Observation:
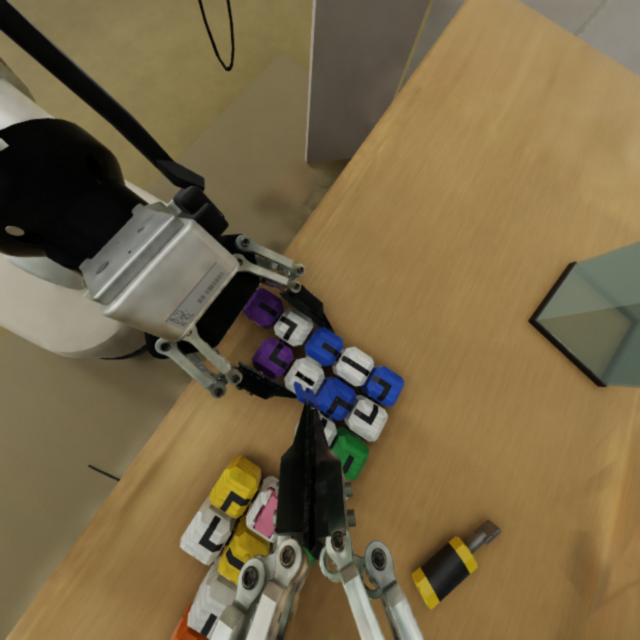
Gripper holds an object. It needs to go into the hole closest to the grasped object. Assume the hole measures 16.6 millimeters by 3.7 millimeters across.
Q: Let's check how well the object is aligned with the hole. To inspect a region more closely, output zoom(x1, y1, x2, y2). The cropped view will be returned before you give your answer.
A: zoom(240, 340, 340, 440)
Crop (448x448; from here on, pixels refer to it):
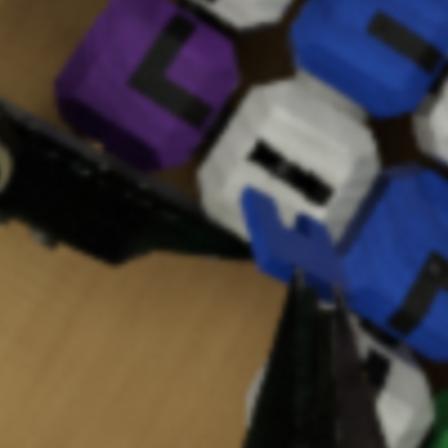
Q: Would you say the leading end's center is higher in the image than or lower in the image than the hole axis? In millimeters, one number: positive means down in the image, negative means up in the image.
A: 3.5
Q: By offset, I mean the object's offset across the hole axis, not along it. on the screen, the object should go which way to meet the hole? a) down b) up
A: b
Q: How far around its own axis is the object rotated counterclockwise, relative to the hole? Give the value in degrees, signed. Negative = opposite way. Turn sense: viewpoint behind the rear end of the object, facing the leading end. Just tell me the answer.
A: 1
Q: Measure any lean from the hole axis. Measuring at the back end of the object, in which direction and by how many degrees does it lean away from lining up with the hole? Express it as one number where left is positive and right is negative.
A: -8°
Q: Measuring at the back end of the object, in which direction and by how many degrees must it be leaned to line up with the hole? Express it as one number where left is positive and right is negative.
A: +8°
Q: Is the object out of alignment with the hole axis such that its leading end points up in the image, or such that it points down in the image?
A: Up
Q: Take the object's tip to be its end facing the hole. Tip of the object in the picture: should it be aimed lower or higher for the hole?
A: lower
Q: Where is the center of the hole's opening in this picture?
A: [290, 173]
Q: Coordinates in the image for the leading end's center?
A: [280, 204]
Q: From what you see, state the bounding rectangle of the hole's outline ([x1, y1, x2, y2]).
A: [246, 139, 334, 208]
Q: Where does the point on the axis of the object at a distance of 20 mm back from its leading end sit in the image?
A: [304, 274]
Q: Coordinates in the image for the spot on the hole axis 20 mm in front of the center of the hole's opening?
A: [296, 184]
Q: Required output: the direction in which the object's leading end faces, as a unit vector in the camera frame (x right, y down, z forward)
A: [-0.25, -0.23, 0.94]
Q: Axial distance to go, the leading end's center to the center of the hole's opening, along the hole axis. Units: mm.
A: Unclear when looking along the axis: roughly 11 to 31 mm. A look from the side would help.
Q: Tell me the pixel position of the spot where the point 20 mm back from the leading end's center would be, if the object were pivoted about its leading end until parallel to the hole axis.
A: [285, 220]
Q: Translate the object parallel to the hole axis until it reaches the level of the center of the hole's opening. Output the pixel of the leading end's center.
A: [277, 193]
